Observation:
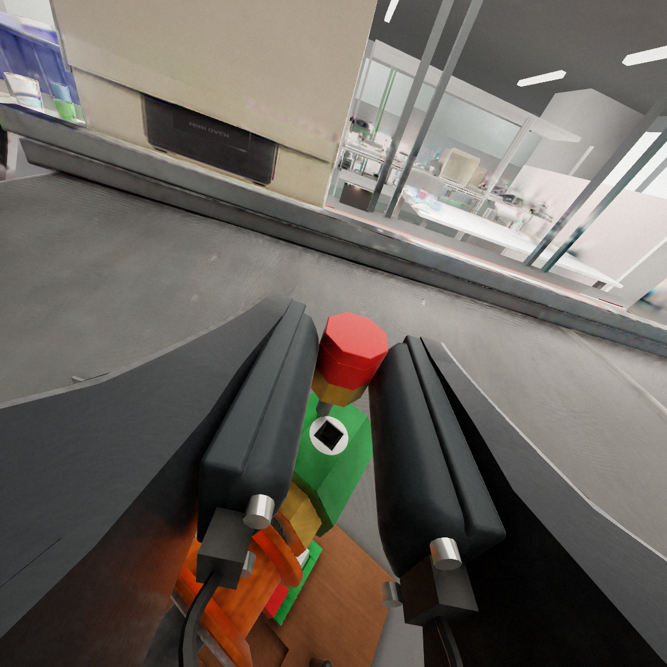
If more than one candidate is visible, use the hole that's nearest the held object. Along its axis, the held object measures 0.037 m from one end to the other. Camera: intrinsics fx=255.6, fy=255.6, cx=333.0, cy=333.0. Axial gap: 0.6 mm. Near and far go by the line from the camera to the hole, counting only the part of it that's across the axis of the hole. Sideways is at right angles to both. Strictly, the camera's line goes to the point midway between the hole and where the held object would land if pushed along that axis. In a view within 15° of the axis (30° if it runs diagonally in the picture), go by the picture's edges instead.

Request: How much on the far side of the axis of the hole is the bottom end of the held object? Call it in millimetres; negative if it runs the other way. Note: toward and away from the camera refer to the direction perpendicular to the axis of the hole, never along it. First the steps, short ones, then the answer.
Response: Lower end at (321, 412), hole at (329, 434)
Gap along the axis ≈ 0.6 mm
Pushed straight in, it lands at (321, 413)
Its miss has a component of 13.8 px to the far side
Scale that way ≈ 2.64 px/mm
Offset = 13.8 / 2.64 = 5.2 mm
=> +5.2
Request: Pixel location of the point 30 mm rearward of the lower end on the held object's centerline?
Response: (349, 352)
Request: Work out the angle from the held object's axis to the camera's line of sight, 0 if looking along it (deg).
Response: 34°
